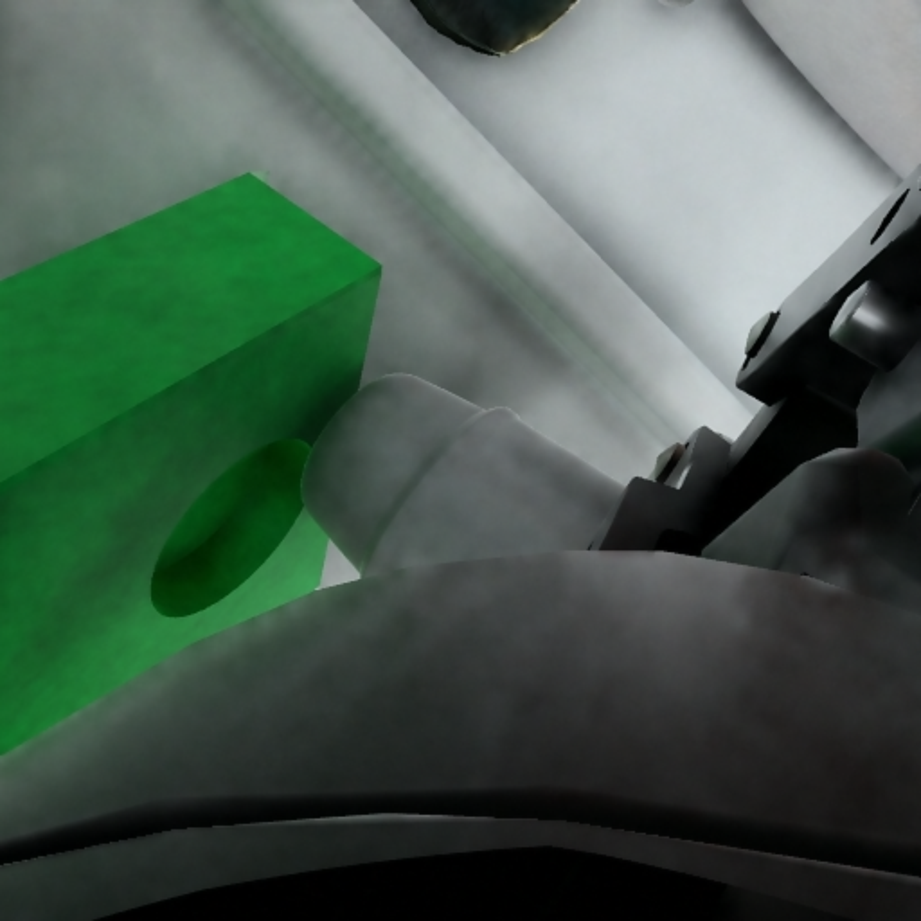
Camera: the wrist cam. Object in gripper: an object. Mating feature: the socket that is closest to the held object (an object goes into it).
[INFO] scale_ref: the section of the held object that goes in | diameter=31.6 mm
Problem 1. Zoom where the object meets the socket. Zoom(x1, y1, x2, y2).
zoom(50, 160, 620, 730)
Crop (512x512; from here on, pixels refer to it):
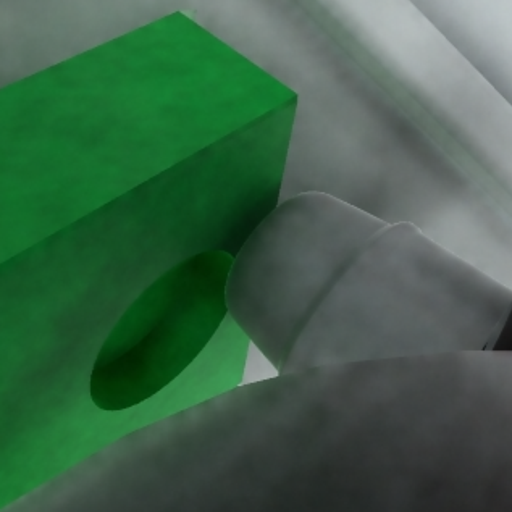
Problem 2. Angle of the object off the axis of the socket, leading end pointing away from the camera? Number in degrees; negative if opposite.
-5.1
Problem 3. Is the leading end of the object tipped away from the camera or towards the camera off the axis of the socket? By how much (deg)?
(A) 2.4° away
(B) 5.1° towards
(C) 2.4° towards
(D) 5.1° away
B
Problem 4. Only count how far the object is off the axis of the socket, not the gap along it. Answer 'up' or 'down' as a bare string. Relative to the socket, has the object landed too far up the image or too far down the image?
up
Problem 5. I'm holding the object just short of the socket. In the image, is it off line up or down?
up
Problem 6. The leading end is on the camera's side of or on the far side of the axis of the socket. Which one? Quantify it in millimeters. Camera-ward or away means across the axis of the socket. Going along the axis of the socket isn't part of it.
Far side, 2.7 mm
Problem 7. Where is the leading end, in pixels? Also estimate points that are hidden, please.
(265, 244)
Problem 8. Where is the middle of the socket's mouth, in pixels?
(168, 331)
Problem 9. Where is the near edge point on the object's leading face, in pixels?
(250, 225)
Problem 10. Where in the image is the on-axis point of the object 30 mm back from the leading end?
(390, 340)
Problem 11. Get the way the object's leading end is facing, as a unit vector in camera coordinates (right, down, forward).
[-0.78, -0.59, 0.22]
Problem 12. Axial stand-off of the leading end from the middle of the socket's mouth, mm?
2.6 mm
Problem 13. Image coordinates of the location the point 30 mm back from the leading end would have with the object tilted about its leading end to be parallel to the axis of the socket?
(388, 339)
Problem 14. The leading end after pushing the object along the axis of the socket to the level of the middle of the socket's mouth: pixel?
(255, 236)
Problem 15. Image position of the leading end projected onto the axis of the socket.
(178, 340)
